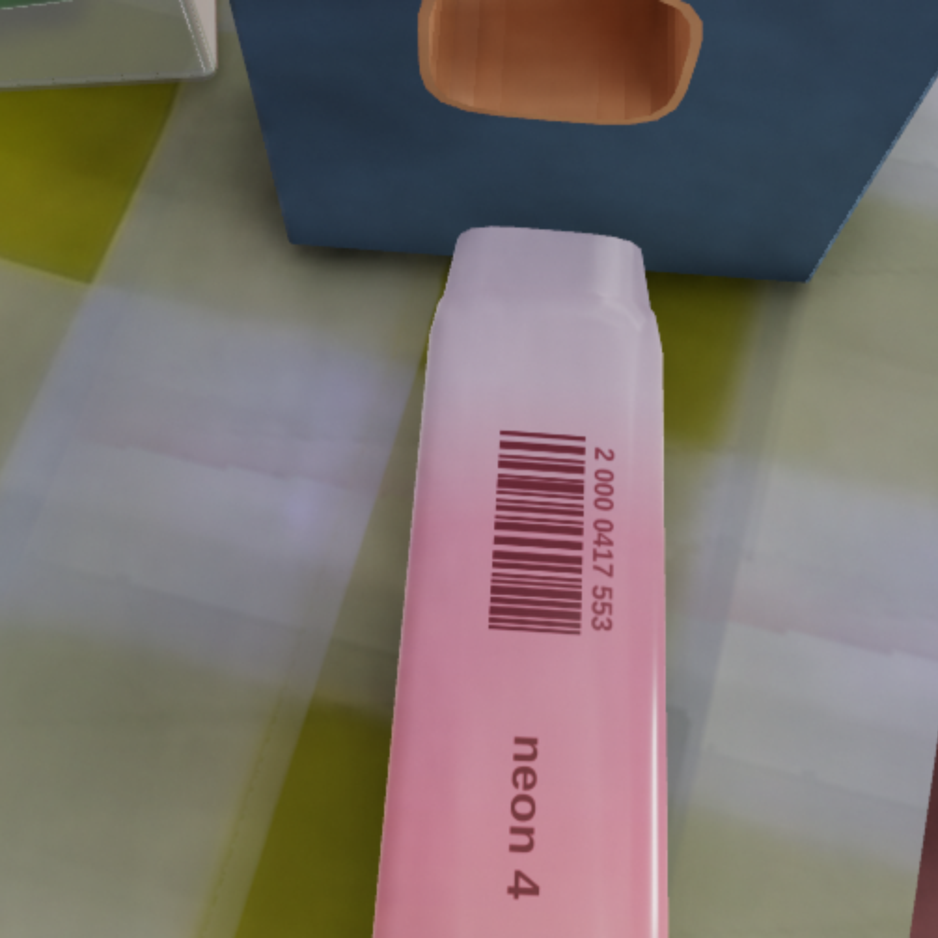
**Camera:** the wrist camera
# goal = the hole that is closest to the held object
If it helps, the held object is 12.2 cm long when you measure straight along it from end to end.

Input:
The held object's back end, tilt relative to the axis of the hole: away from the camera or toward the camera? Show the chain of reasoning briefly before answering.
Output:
If it were straight, the held object would be seen about 55° from end-on
It's seen about 52° from end-on
Its back end leans 55 - 52 = 3° toward the camera, so its leading end points away from the camera
Answer: Toward
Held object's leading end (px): (548, 260)
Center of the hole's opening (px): (557, 56)
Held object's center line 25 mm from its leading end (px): (539, 456)
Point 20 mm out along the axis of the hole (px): (551, 196)
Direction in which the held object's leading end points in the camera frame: [0.05, -0.94, 0.33]
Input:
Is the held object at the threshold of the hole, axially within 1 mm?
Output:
No
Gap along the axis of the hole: 28.7 mm
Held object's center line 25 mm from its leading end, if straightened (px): (540, 463)
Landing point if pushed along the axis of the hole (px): (555, 55)
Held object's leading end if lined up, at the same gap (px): (549, 261)
